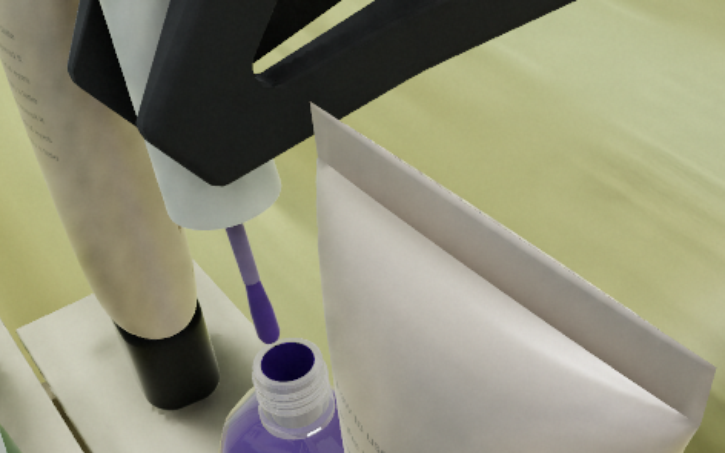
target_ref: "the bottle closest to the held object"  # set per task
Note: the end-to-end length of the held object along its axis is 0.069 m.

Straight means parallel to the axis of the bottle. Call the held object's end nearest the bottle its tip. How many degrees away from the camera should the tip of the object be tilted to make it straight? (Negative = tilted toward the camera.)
7.7°
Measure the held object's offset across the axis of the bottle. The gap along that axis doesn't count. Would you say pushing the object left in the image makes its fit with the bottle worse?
Yes
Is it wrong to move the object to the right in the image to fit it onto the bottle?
No
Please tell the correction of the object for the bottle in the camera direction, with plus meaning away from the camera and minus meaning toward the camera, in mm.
-2.1 mm
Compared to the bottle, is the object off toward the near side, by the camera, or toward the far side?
Toward the far side, 2.1 mm.
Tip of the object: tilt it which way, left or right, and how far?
4.3° to the left
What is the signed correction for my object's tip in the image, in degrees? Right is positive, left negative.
-4.3°
